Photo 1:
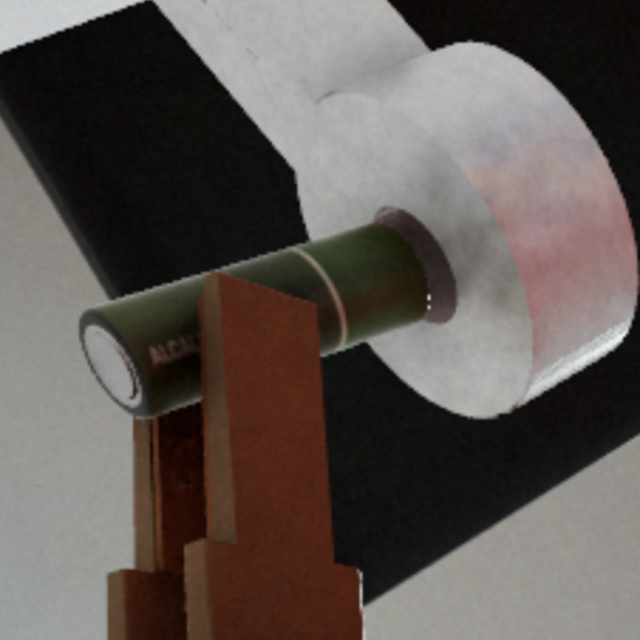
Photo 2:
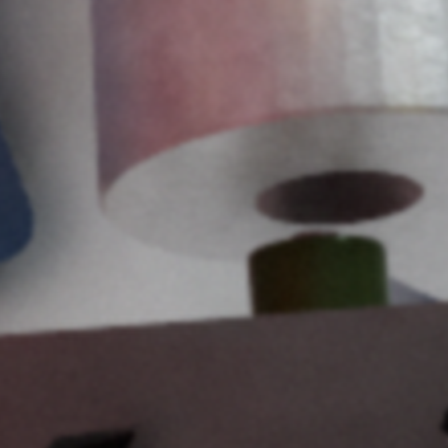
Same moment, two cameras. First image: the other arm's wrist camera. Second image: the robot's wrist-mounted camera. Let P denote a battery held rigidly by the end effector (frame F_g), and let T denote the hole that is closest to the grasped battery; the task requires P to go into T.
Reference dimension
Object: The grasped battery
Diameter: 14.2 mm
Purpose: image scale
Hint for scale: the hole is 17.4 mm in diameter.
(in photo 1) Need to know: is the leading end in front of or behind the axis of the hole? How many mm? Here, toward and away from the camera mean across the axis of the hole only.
in front, 3 mm

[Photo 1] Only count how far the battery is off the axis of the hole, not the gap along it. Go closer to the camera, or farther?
Farther.

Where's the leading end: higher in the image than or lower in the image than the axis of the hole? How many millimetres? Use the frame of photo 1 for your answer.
0 mm
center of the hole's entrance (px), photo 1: (414, 266)
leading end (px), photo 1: (406, 269)
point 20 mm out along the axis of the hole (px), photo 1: (316, 314)
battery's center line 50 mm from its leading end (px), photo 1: (112, 366)
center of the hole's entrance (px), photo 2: (339, 199)
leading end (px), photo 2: (315, 234)
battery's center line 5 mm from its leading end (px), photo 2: (319, 282)
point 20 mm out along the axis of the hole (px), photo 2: (355, 390)
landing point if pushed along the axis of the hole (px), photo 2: (312, 201)
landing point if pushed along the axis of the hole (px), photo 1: (423, 261)
